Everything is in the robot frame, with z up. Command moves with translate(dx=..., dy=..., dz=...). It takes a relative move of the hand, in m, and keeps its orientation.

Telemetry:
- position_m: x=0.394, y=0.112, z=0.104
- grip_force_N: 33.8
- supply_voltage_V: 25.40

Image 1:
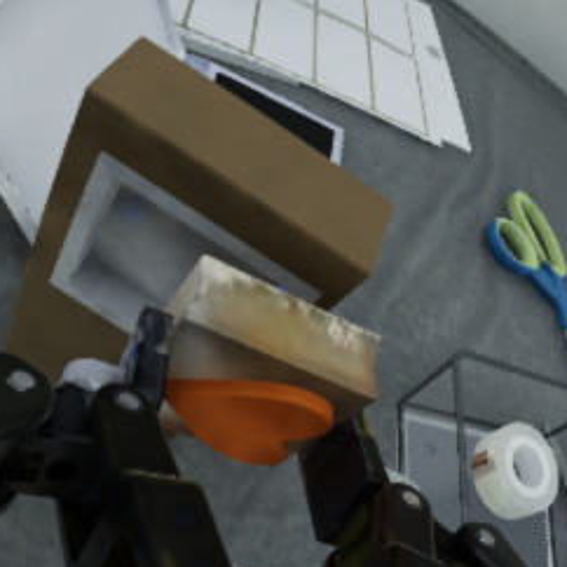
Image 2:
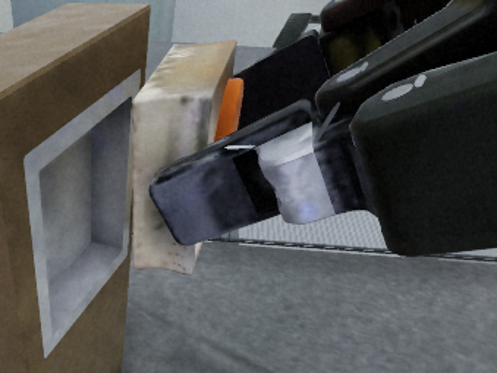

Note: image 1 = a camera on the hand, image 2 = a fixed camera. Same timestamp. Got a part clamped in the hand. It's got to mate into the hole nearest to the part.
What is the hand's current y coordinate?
0.112

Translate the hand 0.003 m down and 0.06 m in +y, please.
translate(dx=0.000, dy=0.060, dz=-0.003)
